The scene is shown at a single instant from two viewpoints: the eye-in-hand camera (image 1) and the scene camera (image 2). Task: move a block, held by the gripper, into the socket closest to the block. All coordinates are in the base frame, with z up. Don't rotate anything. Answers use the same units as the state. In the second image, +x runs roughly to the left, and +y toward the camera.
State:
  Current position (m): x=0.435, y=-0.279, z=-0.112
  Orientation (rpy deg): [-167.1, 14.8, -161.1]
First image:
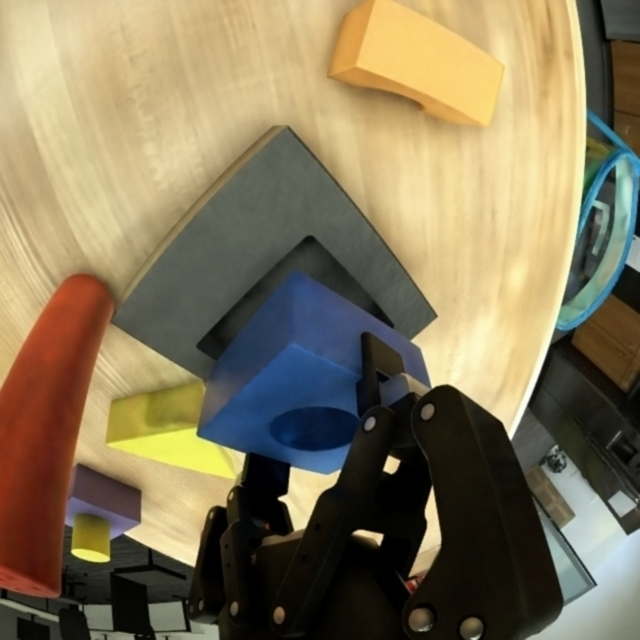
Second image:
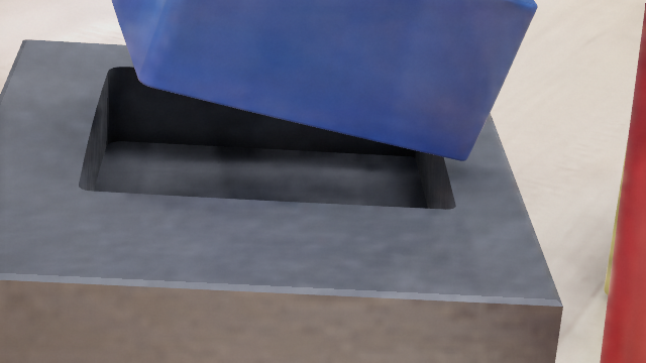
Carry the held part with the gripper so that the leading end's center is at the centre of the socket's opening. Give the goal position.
x=0.435, y=-0.278, z=-0.132
